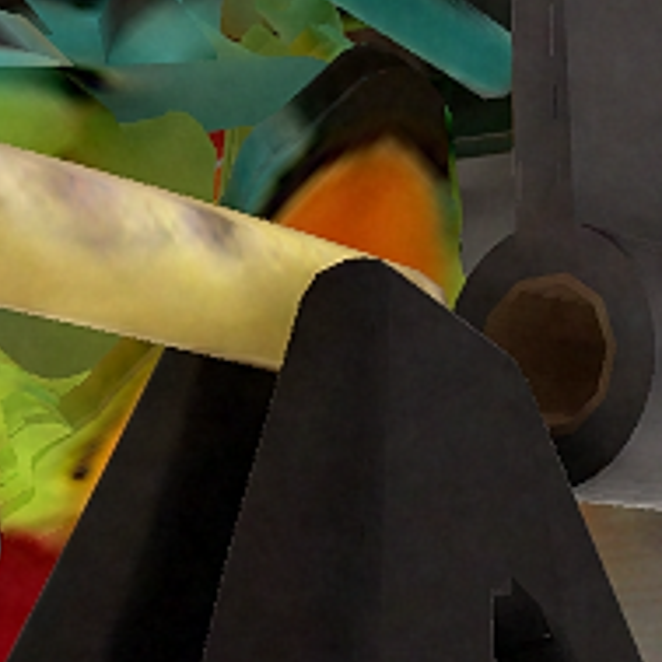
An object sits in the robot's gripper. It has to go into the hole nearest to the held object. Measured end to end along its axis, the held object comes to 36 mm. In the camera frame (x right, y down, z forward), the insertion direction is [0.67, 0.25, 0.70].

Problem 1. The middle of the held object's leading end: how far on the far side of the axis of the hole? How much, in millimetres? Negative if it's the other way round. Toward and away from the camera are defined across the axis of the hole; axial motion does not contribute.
2
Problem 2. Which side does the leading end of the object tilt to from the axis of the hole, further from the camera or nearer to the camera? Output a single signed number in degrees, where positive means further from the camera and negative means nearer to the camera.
-1.1
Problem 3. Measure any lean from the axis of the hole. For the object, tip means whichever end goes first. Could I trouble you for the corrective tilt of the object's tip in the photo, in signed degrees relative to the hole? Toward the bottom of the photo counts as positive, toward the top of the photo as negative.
-3.2°
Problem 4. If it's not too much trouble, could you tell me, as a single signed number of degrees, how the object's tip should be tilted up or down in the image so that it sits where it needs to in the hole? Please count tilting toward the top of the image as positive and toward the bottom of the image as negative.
+3.2°
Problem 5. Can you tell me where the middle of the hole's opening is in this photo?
(544, 355)
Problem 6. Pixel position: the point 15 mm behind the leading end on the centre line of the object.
(203, 282)
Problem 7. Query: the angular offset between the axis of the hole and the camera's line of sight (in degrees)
38.6
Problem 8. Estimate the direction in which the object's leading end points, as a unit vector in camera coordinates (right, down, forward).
[0.67, 0.30, 0.67]
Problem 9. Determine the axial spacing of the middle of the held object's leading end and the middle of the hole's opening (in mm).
7
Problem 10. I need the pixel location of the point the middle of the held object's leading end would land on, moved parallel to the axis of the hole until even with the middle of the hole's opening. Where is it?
(515, 356)
